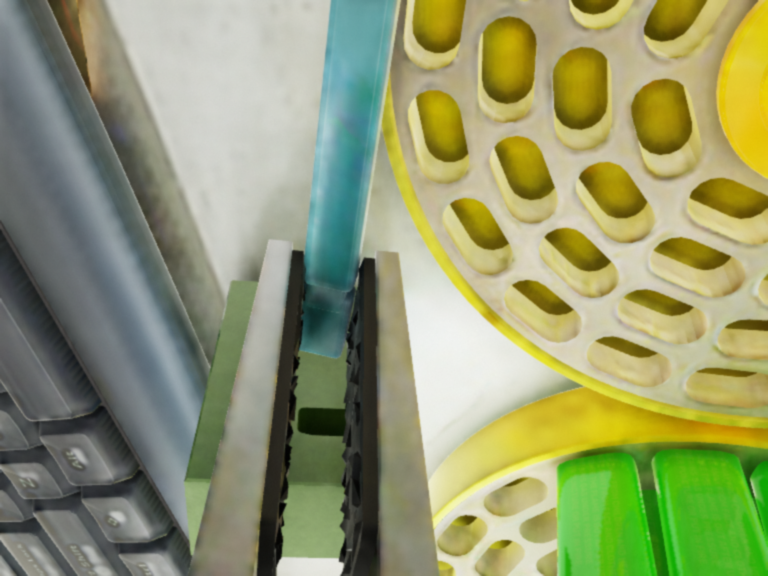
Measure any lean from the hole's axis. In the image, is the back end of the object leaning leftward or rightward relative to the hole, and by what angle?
Rightward, 4°
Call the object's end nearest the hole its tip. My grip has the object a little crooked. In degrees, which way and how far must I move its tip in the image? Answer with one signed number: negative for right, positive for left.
-4°
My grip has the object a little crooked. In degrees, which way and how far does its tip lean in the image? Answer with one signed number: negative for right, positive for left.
4°
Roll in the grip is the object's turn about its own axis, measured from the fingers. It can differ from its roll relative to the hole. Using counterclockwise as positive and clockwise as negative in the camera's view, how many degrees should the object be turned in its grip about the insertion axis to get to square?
+12°
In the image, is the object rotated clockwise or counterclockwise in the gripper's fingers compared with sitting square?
clockwise
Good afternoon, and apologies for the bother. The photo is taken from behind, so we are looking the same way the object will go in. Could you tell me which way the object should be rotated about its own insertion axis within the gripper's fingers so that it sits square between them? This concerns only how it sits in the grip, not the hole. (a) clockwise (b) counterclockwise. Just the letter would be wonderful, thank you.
b
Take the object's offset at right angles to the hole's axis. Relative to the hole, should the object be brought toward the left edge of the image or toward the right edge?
It should be brought toward the right edge.
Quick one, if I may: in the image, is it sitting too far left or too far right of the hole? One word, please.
left
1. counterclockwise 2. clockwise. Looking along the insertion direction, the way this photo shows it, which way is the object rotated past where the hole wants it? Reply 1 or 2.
2
